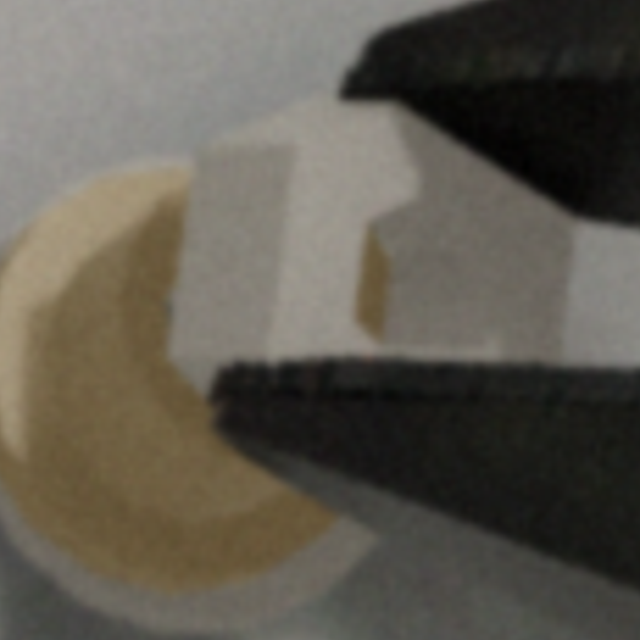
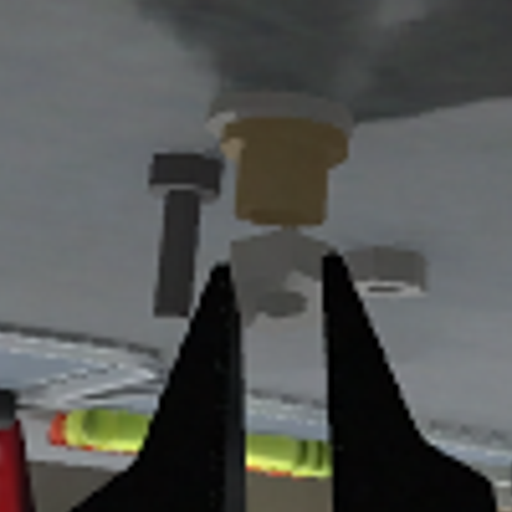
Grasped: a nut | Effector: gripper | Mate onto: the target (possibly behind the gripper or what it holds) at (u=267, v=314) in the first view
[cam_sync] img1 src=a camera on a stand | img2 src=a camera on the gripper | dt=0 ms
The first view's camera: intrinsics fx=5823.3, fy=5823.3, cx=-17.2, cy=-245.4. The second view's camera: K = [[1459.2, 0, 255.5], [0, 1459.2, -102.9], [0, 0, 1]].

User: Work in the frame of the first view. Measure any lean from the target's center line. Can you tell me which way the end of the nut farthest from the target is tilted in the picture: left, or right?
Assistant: Right
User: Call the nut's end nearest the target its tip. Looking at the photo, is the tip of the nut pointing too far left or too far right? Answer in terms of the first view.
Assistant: It's pointing too far left.
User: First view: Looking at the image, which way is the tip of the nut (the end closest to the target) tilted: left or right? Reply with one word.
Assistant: left
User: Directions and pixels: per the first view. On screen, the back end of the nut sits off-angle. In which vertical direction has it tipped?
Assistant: Down
